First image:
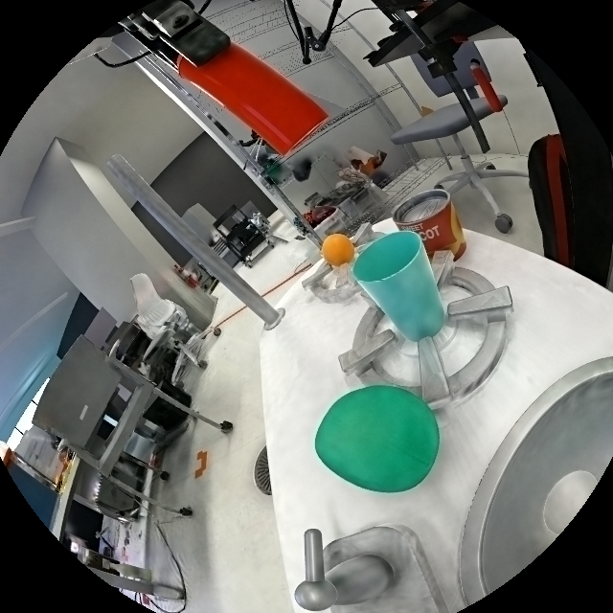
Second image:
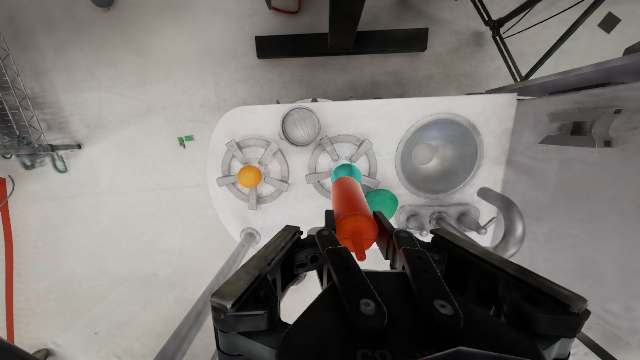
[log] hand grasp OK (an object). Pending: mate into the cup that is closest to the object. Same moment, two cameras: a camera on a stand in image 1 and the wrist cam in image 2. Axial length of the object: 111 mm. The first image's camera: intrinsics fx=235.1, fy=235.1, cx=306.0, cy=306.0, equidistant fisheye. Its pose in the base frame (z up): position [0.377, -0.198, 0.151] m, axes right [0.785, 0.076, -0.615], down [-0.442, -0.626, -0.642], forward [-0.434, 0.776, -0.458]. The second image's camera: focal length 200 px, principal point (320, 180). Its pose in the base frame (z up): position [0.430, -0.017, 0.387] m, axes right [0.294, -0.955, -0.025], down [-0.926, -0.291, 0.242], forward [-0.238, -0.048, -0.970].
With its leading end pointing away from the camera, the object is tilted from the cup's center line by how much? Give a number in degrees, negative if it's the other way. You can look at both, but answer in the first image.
1
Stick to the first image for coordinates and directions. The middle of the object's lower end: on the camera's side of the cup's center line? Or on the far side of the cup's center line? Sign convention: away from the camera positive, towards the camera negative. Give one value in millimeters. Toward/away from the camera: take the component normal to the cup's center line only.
11
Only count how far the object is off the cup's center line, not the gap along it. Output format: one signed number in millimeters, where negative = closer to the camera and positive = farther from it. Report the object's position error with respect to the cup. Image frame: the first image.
11
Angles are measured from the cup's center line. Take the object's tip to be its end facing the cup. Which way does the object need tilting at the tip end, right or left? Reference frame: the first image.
Left
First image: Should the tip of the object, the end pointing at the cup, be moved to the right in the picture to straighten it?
No
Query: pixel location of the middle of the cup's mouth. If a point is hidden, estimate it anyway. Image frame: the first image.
(385, 254)
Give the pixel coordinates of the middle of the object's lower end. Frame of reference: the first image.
(306, 136)
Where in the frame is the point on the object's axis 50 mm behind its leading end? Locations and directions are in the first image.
(242, 82)
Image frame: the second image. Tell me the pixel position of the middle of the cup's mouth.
(346, 178)
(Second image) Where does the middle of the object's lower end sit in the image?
(345, 189)
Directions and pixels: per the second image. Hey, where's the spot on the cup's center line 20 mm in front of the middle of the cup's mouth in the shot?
(347, 181)
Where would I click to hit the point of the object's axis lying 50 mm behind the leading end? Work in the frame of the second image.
(350, 210)
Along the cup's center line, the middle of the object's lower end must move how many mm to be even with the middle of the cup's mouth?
82 mm
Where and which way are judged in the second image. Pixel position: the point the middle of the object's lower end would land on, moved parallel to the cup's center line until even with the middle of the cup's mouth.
(340, 174)
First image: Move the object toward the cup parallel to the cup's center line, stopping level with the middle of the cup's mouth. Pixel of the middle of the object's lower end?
(385, 245)
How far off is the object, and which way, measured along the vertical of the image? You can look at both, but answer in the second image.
5 mm toward the top
